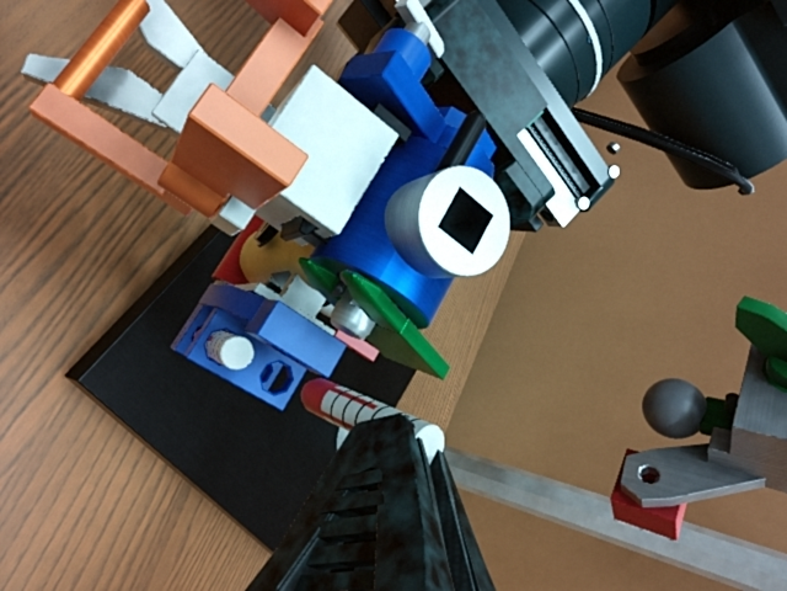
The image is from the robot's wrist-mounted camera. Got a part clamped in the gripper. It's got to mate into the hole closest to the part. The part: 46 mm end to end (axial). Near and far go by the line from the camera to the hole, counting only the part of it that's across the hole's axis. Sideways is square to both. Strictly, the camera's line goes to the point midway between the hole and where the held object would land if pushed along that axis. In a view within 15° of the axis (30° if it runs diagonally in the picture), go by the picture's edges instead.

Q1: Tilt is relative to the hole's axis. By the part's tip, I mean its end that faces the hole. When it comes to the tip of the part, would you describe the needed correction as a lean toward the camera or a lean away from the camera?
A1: Away

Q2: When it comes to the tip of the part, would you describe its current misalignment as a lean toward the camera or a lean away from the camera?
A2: Toward

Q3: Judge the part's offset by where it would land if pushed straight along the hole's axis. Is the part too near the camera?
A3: Yes
